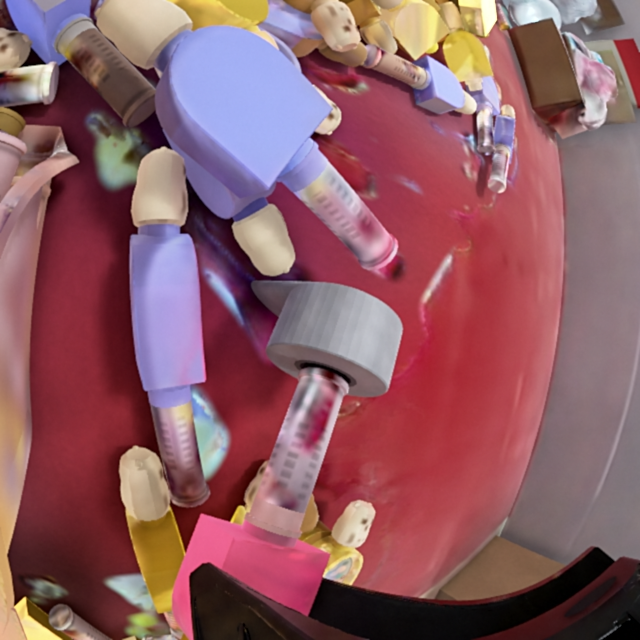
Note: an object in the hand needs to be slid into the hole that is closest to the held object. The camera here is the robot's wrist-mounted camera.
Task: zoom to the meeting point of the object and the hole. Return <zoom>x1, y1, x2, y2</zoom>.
<zoom>240, 330, 460, 550</zoom>
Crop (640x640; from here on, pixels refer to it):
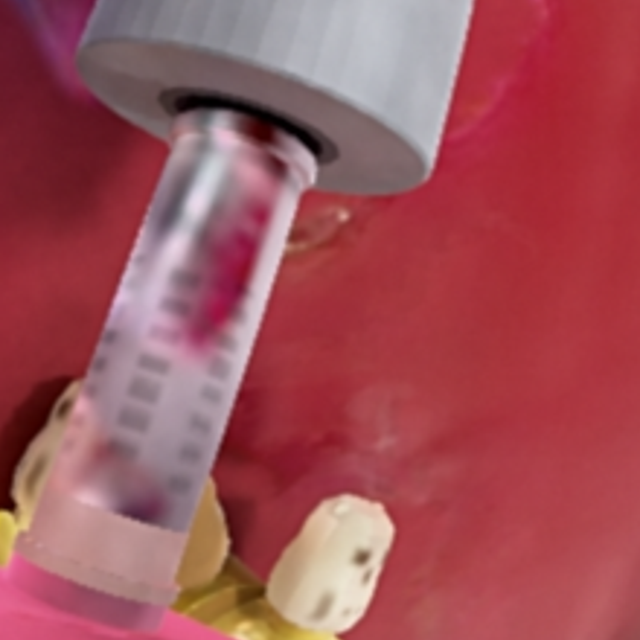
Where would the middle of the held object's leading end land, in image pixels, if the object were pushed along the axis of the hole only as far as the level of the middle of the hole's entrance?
(249, 129)
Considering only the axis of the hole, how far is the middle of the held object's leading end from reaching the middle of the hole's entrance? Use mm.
2.1 mm
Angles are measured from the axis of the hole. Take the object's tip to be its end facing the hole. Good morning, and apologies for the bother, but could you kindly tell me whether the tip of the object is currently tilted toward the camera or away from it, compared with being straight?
Away
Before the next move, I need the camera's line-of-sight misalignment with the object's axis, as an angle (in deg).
69°
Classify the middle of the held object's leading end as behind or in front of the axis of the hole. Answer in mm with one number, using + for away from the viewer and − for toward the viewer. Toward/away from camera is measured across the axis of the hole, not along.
0.3
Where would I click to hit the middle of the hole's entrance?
(247, 128)
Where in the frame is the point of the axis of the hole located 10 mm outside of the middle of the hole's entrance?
(227, 188)
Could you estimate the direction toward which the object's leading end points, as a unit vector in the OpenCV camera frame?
[0.30, -0.81, 0.51]
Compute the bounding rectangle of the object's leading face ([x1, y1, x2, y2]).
[173, 105, 318, 175]
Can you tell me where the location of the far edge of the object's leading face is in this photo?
(237, 165)
